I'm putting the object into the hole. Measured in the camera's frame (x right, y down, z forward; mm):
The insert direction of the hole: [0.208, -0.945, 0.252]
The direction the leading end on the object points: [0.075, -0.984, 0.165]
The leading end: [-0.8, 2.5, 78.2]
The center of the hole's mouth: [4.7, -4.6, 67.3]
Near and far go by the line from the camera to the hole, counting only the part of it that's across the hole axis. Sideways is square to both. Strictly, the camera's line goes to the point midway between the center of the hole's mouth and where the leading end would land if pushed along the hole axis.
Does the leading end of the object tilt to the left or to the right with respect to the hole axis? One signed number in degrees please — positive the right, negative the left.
-7.8

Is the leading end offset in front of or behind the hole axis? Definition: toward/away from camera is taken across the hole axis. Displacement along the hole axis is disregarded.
behind

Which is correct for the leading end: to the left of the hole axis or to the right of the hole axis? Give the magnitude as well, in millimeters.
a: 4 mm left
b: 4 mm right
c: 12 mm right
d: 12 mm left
a

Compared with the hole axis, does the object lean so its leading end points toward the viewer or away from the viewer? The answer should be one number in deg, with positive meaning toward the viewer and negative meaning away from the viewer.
+5.2
